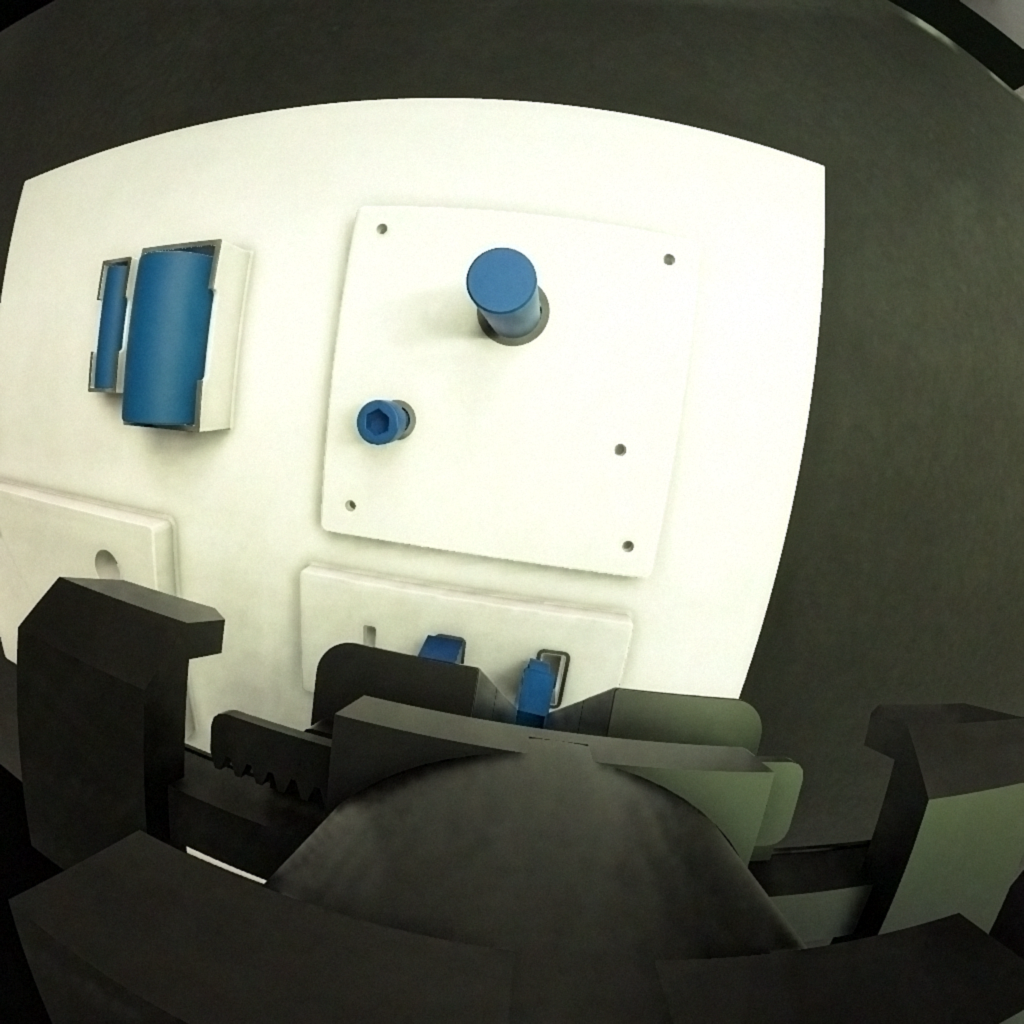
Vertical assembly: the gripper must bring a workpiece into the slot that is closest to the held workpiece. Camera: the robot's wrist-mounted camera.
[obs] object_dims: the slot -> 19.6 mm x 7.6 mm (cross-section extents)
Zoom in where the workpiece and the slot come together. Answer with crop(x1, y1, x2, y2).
crop(460, 610, 600, 750)
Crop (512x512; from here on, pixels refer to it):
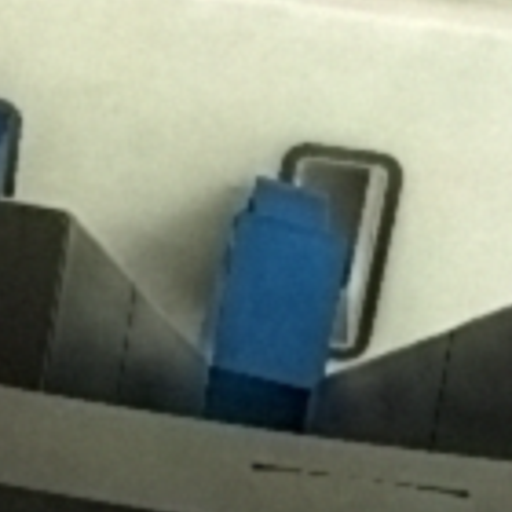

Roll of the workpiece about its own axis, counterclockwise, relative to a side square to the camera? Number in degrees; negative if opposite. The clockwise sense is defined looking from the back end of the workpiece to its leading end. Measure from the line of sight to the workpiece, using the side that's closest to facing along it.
-10

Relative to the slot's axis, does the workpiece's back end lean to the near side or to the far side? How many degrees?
0 deg

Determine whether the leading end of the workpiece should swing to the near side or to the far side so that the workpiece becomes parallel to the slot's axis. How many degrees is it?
0 deg

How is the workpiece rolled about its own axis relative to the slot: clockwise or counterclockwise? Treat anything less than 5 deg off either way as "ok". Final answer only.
Clockwise

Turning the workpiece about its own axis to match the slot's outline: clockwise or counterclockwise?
Counterclockwise

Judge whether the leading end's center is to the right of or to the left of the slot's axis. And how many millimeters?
Left, 6 mm

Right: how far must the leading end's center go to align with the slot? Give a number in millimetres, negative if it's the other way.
+6

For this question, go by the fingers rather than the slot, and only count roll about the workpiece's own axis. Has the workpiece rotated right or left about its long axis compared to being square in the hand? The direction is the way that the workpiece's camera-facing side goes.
Right
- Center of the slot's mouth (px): (326, 255)
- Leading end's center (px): (266, 265)
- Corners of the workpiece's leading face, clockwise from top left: (257, 175), (328, 193), (275, 351), (207, 334)
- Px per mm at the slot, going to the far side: 9.1
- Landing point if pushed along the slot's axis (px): (268, 250)
